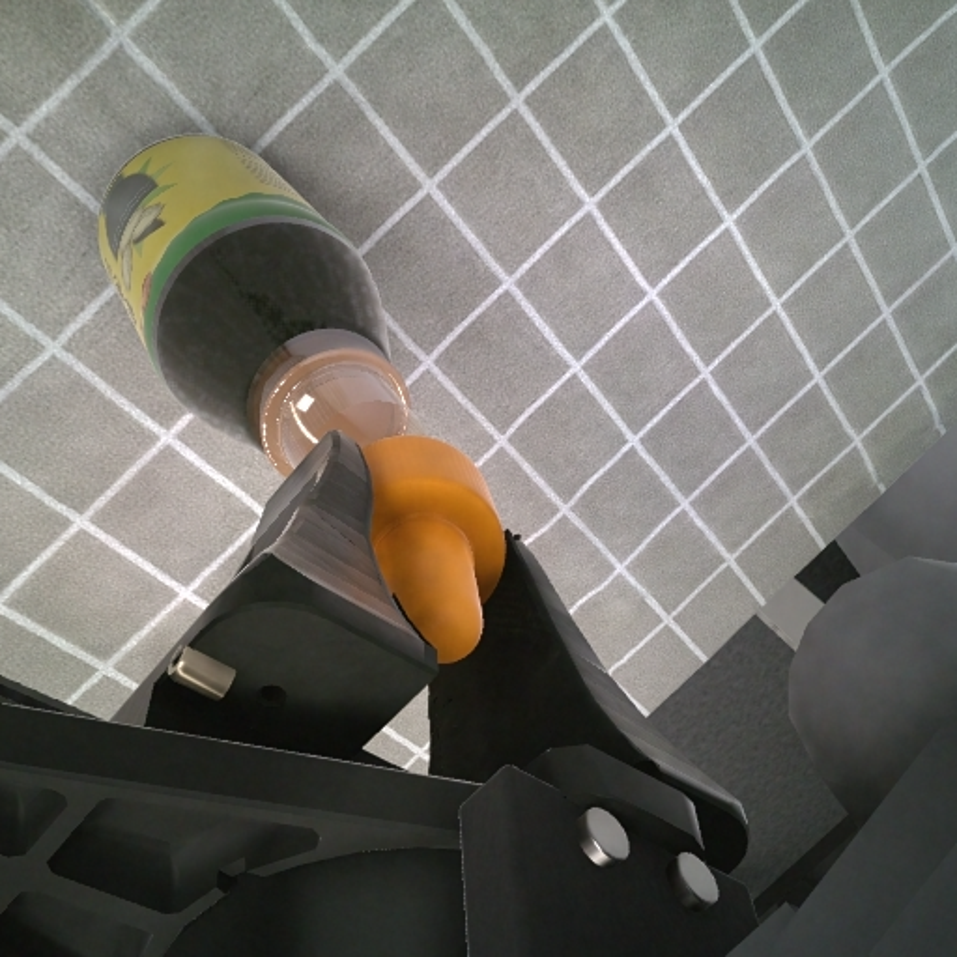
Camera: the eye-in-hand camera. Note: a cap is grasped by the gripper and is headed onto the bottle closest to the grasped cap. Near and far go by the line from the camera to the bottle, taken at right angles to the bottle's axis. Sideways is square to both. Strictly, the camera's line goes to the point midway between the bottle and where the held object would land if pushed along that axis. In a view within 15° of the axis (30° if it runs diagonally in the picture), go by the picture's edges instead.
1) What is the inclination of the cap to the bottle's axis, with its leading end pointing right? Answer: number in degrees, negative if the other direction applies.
7

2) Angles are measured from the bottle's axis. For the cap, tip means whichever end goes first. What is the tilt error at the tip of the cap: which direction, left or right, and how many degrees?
Right, 7°

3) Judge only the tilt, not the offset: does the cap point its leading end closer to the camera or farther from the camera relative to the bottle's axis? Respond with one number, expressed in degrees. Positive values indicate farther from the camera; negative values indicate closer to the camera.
13

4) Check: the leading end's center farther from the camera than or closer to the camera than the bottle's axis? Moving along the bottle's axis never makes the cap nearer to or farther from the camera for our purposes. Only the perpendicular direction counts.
Farther
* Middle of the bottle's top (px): (342, 427)
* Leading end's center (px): (404, 515)
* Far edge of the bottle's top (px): (374, 470)
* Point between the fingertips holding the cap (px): (403, 521)
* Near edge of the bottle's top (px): (308, 381)
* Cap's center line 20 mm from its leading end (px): (422, 565)
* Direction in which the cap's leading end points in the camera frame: [-0.21, -0.38, 0.90]
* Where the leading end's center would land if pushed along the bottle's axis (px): (347, 437)
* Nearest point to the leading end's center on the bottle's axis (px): (399, 504)
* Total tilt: 15°
